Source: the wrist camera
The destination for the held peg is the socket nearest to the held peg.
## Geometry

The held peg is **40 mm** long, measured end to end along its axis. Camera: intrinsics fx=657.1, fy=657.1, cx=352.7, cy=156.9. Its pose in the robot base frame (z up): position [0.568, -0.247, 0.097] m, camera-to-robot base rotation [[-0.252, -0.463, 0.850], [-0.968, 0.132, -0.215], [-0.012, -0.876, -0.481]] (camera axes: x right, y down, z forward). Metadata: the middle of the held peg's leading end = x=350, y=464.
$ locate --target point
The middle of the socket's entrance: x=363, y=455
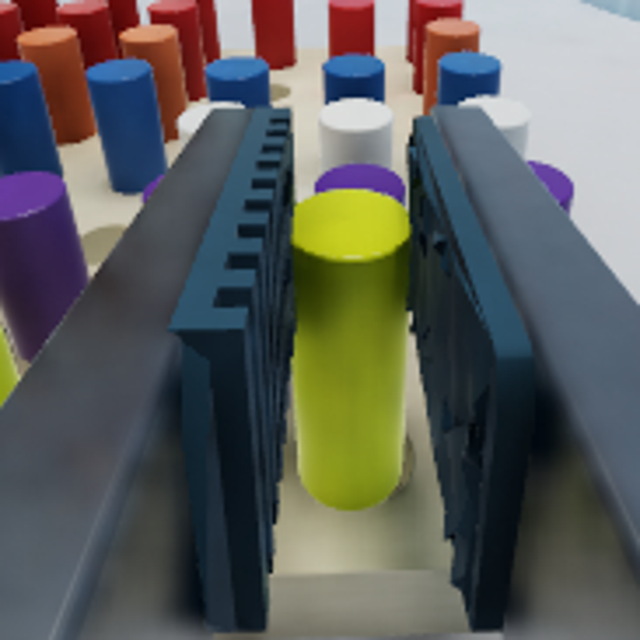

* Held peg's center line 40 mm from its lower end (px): x=349, y=221
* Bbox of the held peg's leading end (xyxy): [298, 422, 402, 513]
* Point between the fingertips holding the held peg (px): x=347, y=205
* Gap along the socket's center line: 0.4 mm
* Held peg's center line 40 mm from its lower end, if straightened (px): x=345, y=226
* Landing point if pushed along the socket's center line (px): x=350, y=466
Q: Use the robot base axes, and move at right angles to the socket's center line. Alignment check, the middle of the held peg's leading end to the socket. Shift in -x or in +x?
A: +x
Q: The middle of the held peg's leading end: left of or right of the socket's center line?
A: Left
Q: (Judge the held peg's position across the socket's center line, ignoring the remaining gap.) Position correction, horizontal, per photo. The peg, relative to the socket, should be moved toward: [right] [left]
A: Right
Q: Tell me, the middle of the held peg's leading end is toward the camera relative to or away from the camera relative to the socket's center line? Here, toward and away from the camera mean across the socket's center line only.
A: Toward
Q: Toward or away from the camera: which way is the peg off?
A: Toward the camera
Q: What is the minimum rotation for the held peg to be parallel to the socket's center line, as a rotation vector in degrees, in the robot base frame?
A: [-1, -1, 0]
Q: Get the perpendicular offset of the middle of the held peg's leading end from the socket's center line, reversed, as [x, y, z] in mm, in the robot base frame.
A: [1.2, -2.3, 0.0]
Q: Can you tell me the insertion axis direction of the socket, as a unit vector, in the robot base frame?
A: [0.00, 0.00, -1.00]
